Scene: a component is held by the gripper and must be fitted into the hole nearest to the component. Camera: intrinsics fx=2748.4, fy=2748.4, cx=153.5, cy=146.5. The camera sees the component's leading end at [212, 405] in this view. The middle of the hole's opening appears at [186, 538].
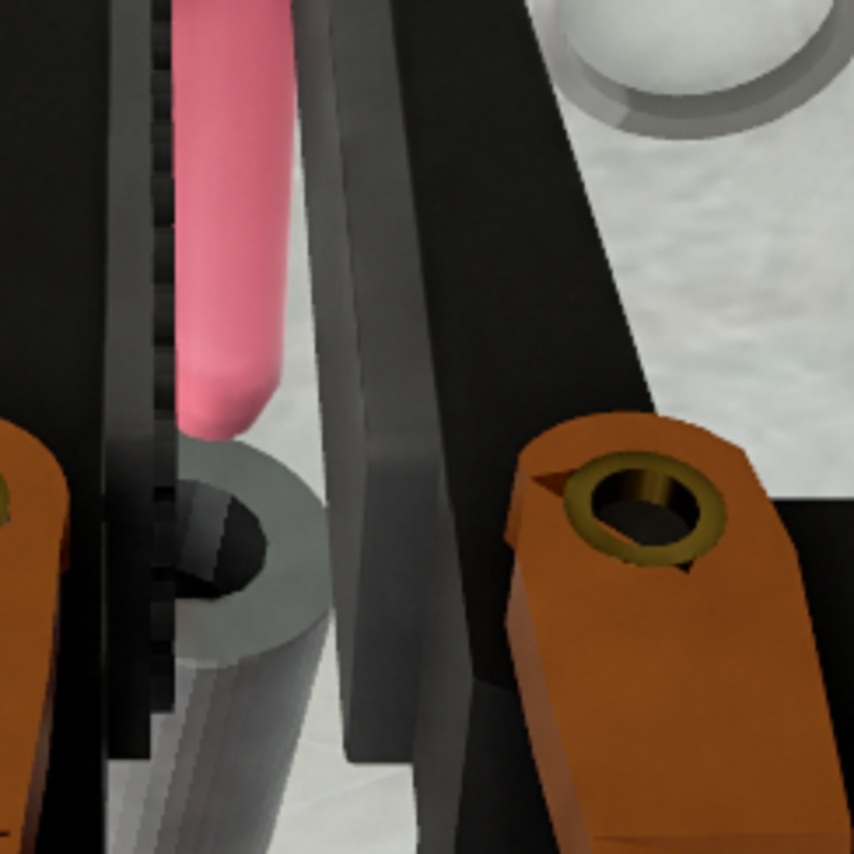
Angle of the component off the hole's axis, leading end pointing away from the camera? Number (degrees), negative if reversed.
5
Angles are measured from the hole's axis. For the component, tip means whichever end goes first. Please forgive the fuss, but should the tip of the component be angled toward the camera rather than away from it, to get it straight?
Yes
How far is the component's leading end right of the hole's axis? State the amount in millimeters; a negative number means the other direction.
-0.2
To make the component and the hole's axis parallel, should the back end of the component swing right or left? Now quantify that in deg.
6 deg right
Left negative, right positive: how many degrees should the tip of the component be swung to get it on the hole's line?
-6°
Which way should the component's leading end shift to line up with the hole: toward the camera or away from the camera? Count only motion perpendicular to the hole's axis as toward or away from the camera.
Away
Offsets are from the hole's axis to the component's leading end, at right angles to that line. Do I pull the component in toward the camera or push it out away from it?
Push it out away from the camera, 1.8 mm.
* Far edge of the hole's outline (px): [198, 480]
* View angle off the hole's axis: 44 deg
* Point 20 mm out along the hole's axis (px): [227, 347]
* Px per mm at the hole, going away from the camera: 9.4
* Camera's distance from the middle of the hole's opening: 21.3 cm
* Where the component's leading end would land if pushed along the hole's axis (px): [180, 554]
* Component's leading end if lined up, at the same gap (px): [218, 390]
